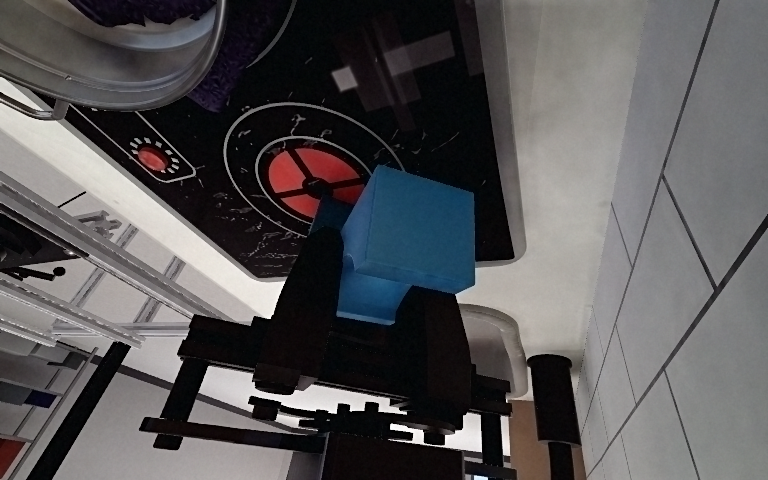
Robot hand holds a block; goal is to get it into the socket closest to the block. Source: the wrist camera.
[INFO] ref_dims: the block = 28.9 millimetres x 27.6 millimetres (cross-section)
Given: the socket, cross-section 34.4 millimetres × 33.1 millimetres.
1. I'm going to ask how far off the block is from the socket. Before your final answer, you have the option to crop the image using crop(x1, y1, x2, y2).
crop(230, 120, 480, 370)
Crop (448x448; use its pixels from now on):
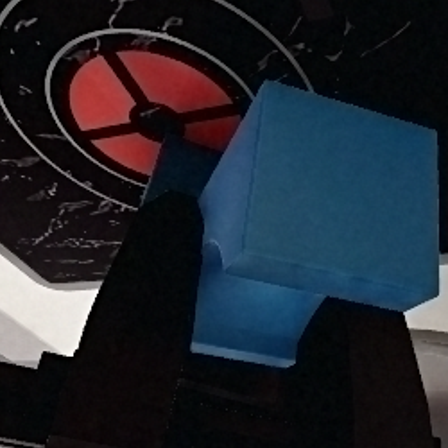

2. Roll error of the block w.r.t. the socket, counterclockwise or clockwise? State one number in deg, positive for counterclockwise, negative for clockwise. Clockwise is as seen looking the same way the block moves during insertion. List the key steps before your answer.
Across its leading end, its midline runs from x=170, y=285 to x=291, y=309
Matched to the socket, that would run from x=171, y=280 to x=290, y=315
So it's rolled about 5° counterclockwise
Final answer: 5

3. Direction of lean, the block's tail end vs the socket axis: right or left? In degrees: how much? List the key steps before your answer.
Leading end at x=232, y=298
50 mm back along its center line: x=318, y=215
If it were straight, that would be at x=325, y=176
The difference has a component of 7.5 px left
At about 5.79 px/mm, that's 7.5 / 5.79 = 1.3 mm
Its tail end leans asin(1.3 / 50) = 1° that way, so its leading end points right
Final answer: 1 deg left

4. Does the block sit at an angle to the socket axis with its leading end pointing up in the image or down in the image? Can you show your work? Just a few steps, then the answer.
Leading end at x=232, y=298
50 mm back along its center line: x=318, y=215
If it were straight, that would be at x=325, y=176
The difference has a component of 38.7 px down in the image
At about 5.12 px/mm, that's 38.7 / 5.12 = 7.6 mm
Its tail end leans asin(7.6 / 50) = 9° that way, so its leading end points up in the image
Final answer: up

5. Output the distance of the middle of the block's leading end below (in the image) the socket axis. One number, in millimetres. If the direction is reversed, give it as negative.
-1.7

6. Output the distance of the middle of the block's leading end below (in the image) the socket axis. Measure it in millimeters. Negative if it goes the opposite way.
-1.7

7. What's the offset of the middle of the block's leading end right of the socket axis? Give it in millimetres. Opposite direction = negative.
1.2

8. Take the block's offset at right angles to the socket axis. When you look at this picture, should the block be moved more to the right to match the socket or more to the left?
left

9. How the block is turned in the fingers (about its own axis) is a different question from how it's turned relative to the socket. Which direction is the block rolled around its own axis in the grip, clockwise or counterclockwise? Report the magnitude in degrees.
3 deg counterclockwise

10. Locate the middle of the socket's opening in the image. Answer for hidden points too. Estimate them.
x=218, y=316

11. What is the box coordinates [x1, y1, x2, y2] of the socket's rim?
[127, 236, 293, 403]

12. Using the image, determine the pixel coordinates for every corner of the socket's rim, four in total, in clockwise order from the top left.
x=164, y=236, x=293, y=276, x=276, y=403, x=127, y=364

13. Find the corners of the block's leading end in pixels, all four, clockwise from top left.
x=180, y=229, x=296, y=255, x=286, y=369, x=159, y=347

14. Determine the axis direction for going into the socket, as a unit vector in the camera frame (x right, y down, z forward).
[-0.36, 0.51, 0.78]

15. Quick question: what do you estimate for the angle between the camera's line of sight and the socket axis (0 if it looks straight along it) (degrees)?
28

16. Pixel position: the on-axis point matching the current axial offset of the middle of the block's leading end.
x=227, y=304

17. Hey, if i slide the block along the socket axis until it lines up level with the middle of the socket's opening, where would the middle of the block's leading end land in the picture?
x=223, y=310
